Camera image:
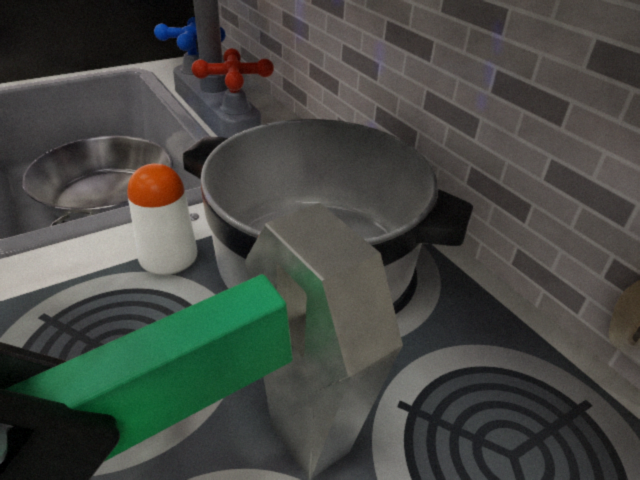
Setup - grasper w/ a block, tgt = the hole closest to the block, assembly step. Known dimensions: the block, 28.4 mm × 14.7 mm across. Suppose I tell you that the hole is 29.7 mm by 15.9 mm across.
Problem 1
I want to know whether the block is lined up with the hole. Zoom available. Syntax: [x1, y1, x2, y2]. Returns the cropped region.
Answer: [20, 190, 310, 480]
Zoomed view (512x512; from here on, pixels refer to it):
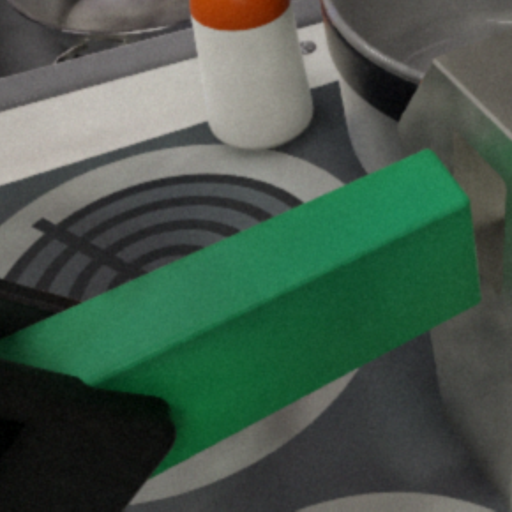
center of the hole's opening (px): [477, 215]
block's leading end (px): [458, 225]
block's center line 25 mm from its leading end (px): [323, 292]
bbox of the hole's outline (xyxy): [452, 127, 506, 299]
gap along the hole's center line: 4.1 mm
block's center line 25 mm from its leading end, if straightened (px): [325, 291]
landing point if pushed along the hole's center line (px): [478, 216]
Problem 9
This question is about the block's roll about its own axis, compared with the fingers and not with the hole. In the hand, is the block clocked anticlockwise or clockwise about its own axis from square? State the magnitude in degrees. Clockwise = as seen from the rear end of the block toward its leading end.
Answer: 9° clockwise
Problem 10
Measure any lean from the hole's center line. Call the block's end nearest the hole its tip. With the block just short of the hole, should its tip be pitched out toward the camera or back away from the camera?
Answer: Back away from the camera
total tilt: 7°
